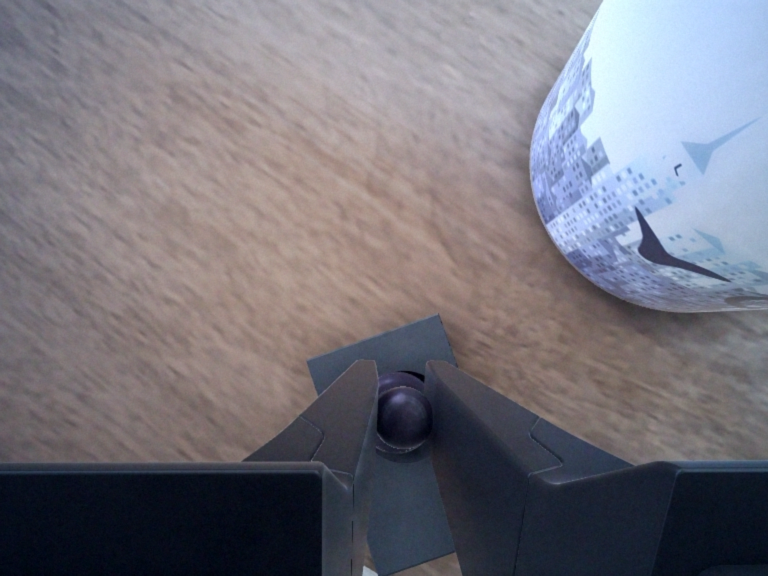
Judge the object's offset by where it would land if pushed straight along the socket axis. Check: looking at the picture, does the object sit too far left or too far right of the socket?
Too far left
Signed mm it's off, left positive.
2.0 mm
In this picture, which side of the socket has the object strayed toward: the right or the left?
It has strayed toward the left.
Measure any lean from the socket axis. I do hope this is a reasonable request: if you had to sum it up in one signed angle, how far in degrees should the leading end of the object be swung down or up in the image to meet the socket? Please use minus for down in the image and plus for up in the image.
+7°
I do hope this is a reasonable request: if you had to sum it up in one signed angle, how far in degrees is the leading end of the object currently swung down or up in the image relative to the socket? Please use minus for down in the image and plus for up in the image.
-7°
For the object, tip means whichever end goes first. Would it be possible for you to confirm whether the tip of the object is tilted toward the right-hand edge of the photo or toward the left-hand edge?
It is tilted toward the left-hand edge.
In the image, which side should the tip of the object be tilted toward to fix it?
Right
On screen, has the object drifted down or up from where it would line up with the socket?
Up
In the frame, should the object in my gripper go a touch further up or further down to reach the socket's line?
down
